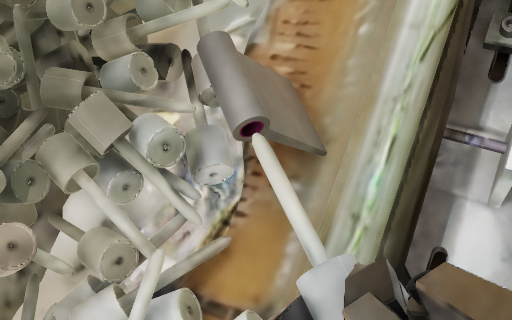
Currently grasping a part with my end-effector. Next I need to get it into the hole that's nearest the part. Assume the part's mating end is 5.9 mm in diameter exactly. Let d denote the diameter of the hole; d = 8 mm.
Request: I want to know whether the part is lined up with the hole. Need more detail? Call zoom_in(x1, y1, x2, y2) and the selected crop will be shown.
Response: zoom_in(180, 60, 320, 200)
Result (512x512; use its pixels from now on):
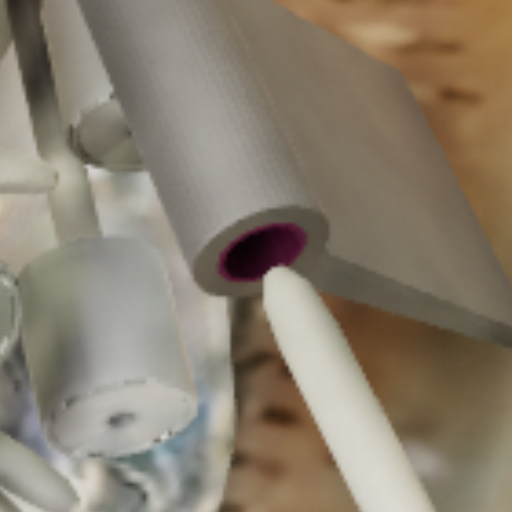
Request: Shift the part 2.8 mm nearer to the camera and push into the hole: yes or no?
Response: No. That move goes the wrong way. Swing the part's rear end 3° to the left and 3° nearer to the camera, pivoting on its leading end. Move the part 2.8 mm further from the camera. Then slide it straight in.
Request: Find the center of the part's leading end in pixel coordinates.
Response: (274, 270)
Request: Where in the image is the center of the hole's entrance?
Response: (261, 253)
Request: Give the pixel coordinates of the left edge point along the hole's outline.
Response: (224, 269)
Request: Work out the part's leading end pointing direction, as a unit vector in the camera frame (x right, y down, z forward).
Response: [-0.40, -0.81, 0.43]
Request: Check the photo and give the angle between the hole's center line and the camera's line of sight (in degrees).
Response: 58°
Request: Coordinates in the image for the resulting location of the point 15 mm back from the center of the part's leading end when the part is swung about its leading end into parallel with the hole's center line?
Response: (331, 397)
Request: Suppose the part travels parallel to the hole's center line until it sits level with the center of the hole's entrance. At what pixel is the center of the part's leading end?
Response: (259, 237)
